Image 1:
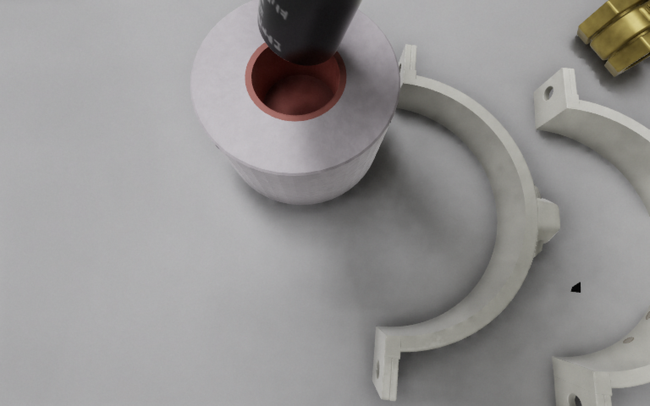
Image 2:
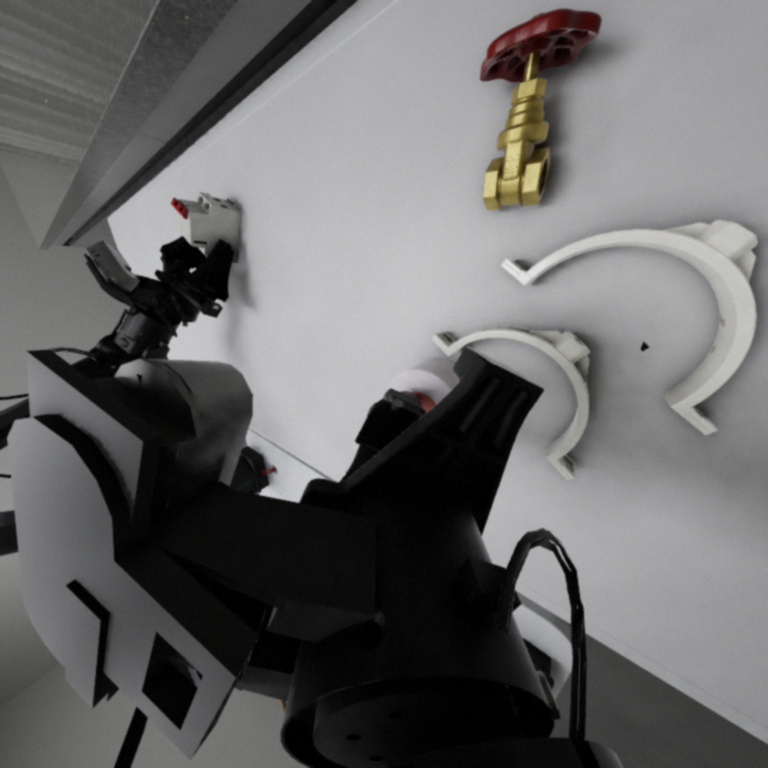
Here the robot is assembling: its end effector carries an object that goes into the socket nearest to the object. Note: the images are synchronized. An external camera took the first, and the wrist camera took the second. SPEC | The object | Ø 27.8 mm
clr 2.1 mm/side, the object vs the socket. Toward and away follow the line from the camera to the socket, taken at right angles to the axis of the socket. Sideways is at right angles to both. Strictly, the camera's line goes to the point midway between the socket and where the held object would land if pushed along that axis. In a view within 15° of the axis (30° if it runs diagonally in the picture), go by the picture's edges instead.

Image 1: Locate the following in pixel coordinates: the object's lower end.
(299, 29)
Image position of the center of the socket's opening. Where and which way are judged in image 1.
(295, 75)
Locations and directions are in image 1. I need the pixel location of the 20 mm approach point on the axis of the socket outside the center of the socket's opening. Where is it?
(290, 31)
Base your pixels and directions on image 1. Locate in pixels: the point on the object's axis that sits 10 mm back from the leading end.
(306, 5)
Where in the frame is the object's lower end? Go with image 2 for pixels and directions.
(406, 406)
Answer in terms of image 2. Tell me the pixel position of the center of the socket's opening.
(419, 411)
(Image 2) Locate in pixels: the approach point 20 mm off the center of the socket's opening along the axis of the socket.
(407, 420)
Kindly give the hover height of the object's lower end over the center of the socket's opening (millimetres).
10.9 mm
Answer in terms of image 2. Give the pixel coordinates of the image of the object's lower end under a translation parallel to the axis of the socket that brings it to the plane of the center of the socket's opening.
(412, 402)
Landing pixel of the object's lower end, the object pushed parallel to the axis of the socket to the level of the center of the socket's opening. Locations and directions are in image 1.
(301, 52)
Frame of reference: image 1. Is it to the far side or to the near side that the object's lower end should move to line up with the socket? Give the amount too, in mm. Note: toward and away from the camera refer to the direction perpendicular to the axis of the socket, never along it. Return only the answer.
near side, 9.2 mm
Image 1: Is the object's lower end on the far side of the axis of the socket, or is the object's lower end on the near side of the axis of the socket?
far side
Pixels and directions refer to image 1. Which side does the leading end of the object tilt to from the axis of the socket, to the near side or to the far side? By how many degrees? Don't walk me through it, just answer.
far side, 6°
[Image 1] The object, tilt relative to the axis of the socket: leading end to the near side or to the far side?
far side
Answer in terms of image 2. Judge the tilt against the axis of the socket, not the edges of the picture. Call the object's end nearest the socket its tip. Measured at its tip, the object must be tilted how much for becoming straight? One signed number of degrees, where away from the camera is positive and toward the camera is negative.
-16°
